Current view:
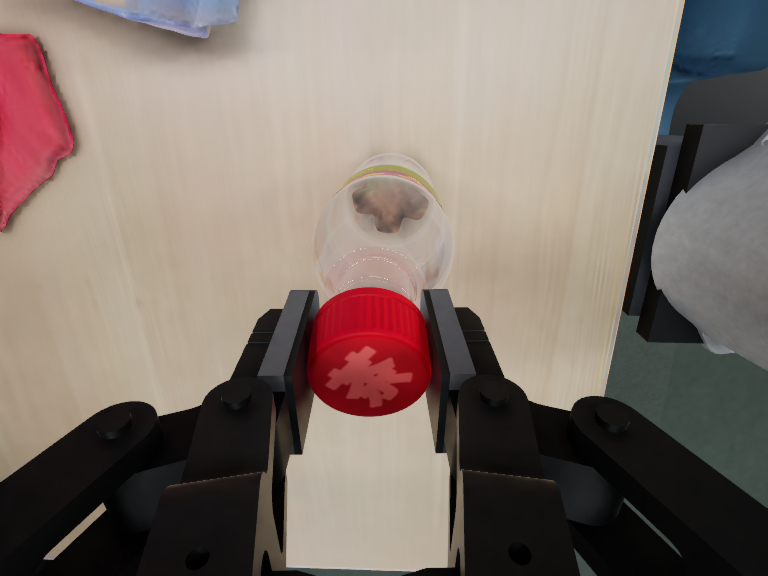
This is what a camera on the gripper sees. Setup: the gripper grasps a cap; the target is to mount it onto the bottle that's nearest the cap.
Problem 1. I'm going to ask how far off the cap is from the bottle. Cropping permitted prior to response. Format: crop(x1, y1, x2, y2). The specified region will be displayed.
crop(260, 210, 430, 380)
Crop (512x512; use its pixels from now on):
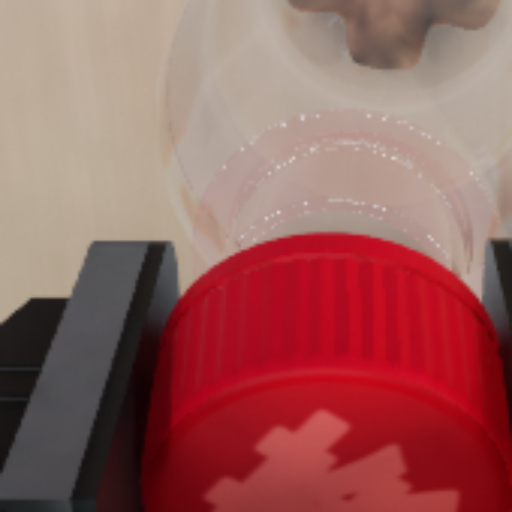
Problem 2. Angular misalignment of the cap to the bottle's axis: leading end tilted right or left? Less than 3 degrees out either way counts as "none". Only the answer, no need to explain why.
left
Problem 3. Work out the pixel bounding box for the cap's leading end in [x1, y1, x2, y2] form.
[158, 230, 500, 489]
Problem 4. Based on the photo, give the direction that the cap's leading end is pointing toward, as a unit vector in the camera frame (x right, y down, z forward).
[-0.02, -0.58, 0.82]
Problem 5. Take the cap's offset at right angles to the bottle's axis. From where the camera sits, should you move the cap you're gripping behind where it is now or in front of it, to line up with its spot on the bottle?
Behind
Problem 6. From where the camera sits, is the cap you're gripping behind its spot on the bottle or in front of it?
In front
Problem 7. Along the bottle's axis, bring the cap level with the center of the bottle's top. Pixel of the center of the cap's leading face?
(339, 314)
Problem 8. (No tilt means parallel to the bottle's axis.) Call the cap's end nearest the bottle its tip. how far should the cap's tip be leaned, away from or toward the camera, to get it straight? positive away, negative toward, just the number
+13°
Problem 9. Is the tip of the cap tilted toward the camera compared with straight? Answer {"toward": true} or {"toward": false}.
{"toward": true}
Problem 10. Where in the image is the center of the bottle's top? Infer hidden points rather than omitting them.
(337, 321)
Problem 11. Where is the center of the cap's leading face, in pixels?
(330, 369)
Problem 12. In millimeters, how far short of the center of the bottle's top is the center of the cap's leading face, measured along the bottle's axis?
11 mm
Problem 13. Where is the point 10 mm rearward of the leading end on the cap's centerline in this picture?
(328, 453)
